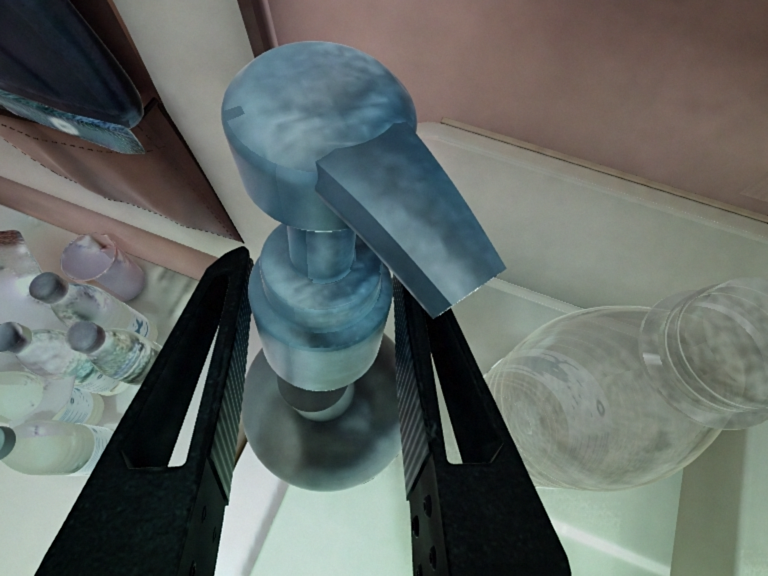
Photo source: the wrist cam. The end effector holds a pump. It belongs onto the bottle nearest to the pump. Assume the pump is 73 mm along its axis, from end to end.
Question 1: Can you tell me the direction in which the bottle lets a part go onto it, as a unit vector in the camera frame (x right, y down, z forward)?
[-0.01, 0.38, 0.93]
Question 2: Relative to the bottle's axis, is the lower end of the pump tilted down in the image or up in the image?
down
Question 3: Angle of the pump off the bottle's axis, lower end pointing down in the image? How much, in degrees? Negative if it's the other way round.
8
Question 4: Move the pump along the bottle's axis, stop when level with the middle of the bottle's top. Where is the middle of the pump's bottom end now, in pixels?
(335, 366)
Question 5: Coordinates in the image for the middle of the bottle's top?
(313, 375)
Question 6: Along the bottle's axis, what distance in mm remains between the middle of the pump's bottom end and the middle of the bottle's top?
Can't tell exactly when looking along the axis: probably 34 to 50 mm. A look from the side would help.
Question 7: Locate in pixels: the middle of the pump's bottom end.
(322, 335)
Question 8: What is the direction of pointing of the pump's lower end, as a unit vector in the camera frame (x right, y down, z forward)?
[-0.12, 0.50, 0.86]
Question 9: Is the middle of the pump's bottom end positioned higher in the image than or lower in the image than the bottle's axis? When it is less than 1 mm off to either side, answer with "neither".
higher
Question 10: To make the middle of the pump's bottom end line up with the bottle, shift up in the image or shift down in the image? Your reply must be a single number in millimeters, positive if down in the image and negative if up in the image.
2.9
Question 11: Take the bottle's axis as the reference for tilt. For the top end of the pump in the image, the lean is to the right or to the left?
right
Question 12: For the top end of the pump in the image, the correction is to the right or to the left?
left
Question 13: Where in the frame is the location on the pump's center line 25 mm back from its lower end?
(322, 285)
